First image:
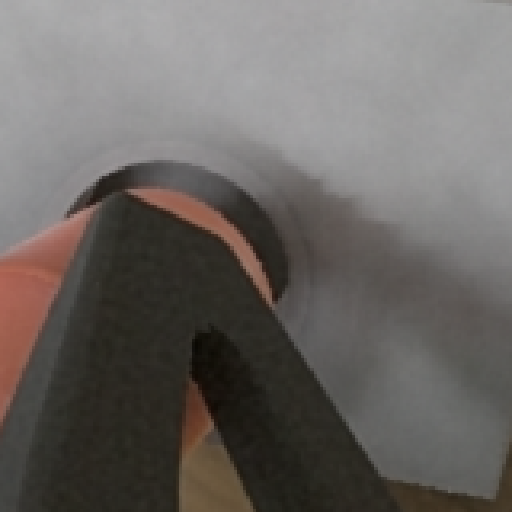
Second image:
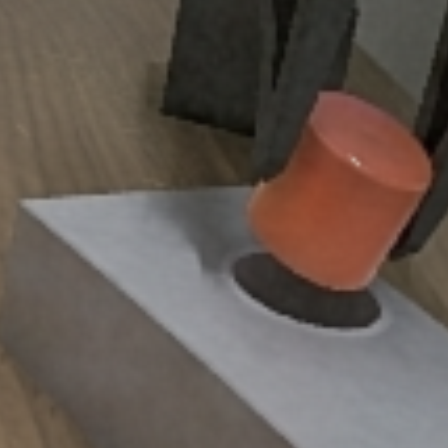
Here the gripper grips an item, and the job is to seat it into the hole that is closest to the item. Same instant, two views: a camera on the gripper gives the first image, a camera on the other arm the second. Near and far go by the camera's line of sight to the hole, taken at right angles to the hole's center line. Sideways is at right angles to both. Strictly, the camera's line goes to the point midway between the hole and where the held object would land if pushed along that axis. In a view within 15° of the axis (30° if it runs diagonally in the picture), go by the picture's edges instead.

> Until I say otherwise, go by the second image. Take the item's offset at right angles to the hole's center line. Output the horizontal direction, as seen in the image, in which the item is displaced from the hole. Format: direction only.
left
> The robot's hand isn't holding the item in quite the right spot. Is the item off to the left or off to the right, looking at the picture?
It's off to the left.
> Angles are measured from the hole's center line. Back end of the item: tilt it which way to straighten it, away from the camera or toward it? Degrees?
Away from the camera, 9°
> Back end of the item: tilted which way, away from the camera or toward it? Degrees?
Toward the camera, 9°
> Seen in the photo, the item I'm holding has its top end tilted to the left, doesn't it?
No
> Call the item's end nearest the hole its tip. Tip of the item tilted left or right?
Left
